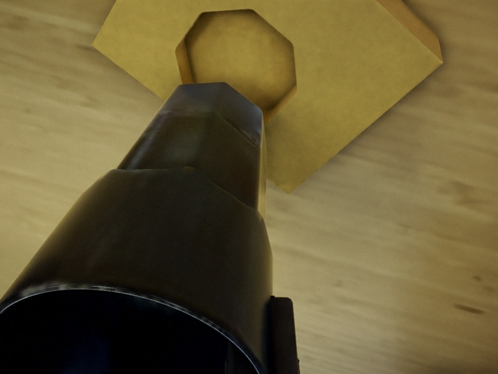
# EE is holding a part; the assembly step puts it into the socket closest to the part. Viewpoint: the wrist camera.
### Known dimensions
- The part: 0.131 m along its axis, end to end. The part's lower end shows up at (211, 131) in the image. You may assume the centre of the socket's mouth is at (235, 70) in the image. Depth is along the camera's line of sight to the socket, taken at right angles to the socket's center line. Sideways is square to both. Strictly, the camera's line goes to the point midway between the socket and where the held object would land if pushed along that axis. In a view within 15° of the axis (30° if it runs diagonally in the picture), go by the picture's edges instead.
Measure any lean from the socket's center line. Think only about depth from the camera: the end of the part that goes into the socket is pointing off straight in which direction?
Away from the camera

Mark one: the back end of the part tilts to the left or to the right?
right

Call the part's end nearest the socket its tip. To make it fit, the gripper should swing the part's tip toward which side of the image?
Right

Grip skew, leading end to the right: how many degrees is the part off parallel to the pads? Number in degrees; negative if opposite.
6

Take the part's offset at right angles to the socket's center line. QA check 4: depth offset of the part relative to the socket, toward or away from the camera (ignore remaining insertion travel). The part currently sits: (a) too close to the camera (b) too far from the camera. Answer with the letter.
b

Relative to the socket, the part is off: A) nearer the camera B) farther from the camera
B

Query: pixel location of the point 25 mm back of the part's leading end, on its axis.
(201, 161)

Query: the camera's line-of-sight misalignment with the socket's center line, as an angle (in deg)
28°

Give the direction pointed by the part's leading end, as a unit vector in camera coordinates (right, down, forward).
[0.11, -0.60, 0.79]

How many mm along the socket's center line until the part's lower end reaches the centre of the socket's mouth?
15 mm

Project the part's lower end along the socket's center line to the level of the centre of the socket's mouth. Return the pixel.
(219, 116)
